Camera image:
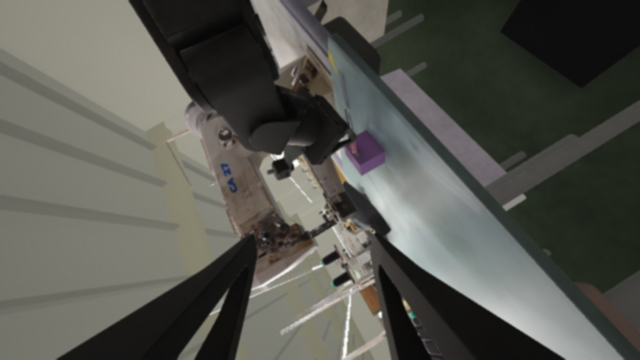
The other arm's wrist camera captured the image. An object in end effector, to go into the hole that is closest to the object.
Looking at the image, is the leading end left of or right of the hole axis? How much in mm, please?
Right, 0.3 mm
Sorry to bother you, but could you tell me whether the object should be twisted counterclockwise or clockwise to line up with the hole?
Counterclockwise
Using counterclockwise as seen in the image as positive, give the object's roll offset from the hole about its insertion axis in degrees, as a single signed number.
-11
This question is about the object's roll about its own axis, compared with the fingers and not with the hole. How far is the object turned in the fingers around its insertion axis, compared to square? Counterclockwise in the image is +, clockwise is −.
-14°
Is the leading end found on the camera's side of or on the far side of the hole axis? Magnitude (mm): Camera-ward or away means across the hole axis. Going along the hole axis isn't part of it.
Unclear from this view: somewhere between 2.0 mm to the camera's side and 8.0 mm to the far side. I'd look again from closer, or from another side.
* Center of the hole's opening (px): [353, 150]
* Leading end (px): [353, 150]
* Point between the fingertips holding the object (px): [349, 133]
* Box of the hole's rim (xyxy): [348, 145, 359, 156]
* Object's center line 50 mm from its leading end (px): [350, 134]
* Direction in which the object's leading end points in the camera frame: [0.25, 0.46, 0.85]
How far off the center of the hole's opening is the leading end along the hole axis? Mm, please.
Can't tell exactly at this size: roughly 0 to 27 mm. A closer look would help.
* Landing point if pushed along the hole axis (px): [353, 150]
